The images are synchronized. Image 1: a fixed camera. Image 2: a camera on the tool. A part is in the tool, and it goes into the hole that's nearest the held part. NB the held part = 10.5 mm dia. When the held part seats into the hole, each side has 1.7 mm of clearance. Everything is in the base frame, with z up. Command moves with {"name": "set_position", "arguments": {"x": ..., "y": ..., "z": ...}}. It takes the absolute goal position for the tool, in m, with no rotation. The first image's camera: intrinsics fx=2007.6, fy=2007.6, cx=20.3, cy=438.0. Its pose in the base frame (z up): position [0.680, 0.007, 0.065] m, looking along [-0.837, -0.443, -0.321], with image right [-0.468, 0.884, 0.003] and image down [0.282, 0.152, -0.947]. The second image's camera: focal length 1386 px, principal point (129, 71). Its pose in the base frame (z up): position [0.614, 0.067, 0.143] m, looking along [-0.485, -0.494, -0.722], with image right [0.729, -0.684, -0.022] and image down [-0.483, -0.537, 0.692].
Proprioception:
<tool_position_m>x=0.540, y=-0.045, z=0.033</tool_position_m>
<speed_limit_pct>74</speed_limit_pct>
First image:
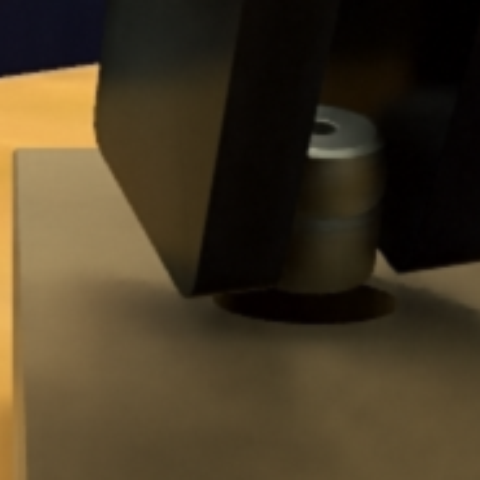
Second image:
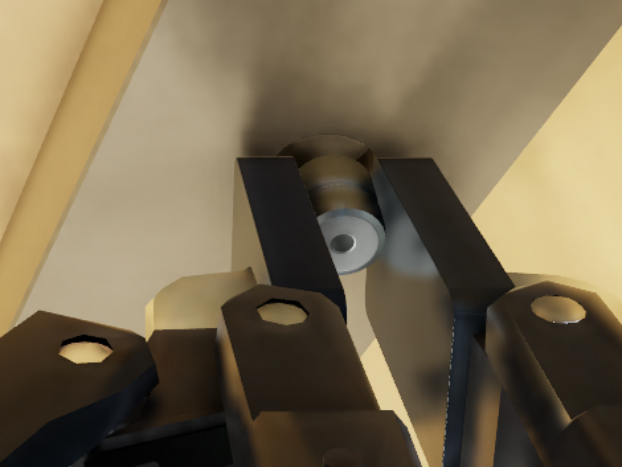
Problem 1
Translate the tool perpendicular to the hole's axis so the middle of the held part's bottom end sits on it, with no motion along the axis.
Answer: {"name": "set_position", "arguments": {"x": 0.539, "y": -0.045, "z": 0.033}}

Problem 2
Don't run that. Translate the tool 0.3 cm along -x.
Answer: {"name": "set_position", "arguments": {"x": 0.537, "y": -0.045, "z": 0.033}}
